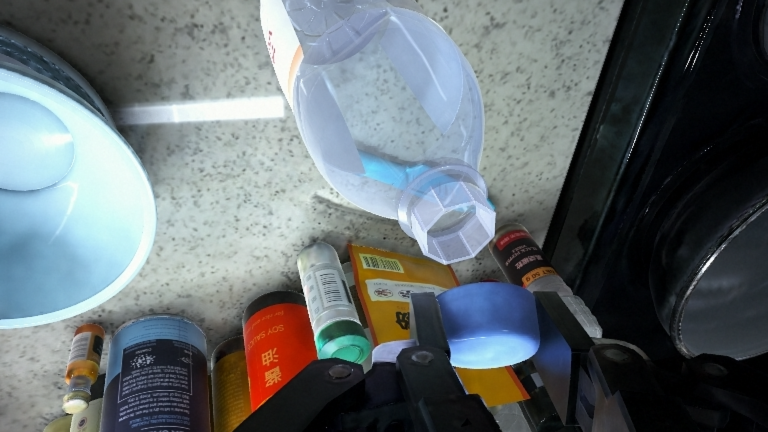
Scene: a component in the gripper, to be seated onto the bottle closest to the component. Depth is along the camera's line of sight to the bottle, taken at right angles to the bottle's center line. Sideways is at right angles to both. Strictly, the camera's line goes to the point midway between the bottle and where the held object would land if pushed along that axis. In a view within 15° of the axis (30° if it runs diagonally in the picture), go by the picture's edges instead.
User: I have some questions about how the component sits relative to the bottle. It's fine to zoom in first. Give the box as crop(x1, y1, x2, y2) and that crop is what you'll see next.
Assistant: crop(350, 140, 570, 360)
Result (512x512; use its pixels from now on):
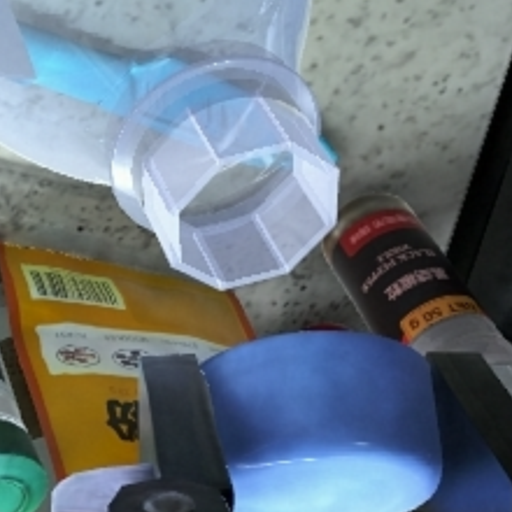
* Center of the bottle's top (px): x=254, y=218
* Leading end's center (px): x=305, y=383
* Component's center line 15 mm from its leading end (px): x=318, y=494
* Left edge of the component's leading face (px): x=188, y=403
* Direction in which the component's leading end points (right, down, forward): [-0.01, -0.84, 0.55]
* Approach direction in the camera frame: [-0.27, -0.60, 0.75]
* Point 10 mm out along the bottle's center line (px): x=282, y=265
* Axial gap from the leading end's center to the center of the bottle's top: 22.6 mm
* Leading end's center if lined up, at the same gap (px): x=320, y=330
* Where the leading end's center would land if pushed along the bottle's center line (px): x=243, y=270
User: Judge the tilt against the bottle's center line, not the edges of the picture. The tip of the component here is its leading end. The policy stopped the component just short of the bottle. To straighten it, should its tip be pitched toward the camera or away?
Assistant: Its tip should be pitched away from the camera.
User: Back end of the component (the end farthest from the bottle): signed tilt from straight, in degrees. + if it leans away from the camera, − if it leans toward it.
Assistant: 11°
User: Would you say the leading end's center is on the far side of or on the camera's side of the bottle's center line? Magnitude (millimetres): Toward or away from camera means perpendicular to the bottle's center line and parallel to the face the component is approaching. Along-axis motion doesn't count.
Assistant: Far side, 8.2 mm
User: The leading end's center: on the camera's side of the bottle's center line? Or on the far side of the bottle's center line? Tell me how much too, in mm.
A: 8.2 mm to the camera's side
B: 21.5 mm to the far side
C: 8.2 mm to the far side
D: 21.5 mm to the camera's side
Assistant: C
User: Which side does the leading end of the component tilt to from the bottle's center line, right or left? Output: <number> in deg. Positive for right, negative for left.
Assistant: 21
